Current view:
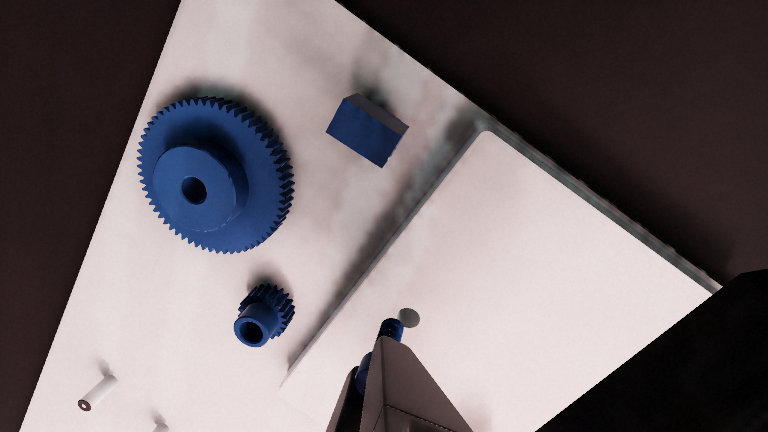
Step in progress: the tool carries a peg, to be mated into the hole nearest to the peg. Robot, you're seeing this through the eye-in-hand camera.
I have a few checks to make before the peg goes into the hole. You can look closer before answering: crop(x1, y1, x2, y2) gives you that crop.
crop(360, 240, 470, 350)
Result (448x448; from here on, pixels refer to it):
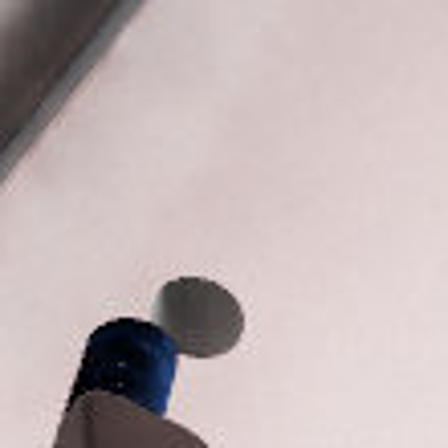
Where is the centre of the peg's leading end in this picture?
(132, 354)
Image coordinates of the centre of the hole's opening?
(196, 318)
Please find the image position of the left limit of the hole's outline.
(150, 304)
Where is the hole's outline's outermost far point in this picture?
(186, 355)
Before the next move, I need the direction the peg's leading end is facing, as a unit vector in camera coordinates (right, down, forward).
[0.19, -0.37, 0.91]
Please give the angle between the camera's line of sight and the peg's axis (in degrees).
38
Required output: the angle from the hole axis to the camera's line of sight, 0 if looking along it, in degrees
36
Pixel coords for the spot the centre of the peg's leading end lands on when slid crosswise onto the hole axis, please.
(168, 430)
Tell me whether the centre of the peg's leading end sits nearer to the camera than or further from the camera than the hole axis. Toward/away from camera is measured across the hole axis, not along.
Nearer
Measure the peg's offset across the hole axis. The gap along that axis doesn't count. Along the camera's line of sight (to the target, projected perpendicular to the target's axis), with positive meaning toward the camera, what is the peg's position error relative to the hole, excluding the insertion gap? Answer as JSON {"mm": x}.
{"mm": 7}
